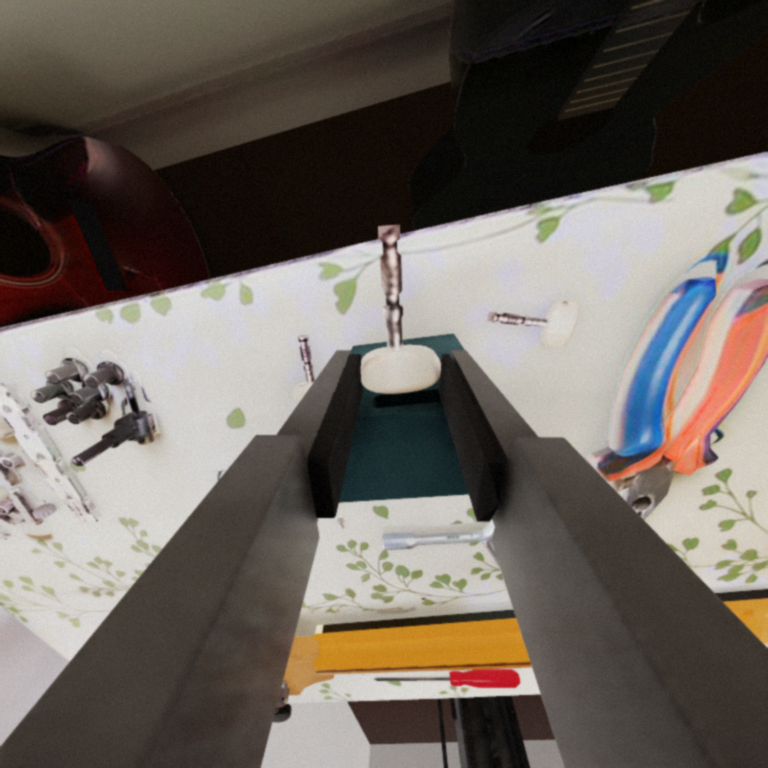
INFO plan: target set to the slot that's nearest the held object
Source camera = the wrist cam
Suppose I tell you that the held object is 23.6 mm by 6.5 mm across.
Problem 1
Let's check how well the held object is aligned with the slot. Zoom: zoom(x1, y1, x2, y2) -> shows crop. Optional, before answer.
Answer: zoom(230, 160, 530, 460)
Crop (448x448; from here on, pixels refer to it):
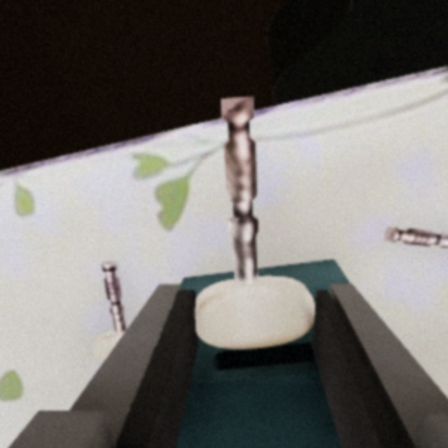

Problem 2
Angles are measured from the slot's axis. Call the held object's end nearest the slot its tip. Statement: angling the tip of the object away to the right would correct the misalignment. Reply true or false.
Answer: true

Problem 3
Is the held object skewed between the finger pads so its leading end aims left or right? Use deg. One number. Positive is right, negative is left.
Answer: 3

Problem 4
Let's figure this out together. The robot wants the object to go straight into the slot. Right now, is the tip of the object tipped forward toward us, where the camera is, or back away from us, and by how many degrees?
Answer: Back away from us, 5 degrees.

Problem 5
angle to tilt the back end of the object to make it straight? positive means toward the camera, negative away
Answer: -5°

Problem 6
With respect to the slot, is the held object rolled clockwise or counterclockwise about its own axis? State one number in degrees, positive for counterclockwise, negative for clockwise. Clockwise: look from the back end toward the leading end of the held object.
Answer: 7

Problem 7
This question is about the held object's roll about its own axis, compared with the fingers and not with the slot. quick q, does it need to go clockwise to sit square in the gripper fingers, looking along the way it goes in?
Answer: yes

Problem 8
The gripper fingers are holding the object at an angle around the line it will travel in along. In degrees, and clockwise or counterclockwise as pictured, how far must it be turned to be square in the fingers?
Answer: 6 degrees, clockwise

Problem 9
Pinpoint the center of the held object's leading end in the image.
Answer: (256, 342)

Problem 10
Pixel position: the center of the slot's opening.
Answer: (275, 355)

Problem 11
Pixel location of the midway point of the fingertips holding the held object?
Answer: (254, 317)

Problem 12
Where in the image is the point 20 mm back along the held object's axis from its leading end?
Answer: (250, 247)

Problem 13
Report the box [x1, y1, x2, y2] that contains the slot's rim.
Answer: [211, 339, 342, 371]

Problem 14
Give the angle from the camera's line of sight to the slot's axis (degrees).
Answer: 64

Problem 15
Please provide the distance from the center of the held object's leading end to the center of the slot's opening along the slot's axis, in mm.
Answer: 2.9

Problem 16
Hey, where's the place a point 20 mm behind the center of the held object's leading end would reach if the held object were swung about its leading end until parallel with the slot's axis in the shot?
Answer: (243, 245)

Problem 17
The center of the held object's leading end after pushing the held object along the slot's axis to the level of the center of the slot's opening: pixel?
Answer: (257, 355)

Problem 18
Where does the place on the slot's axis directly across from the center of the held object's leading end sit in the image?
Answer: (273, 342)

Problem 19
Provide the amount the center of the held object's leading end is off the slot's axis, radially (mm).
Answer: 3.6
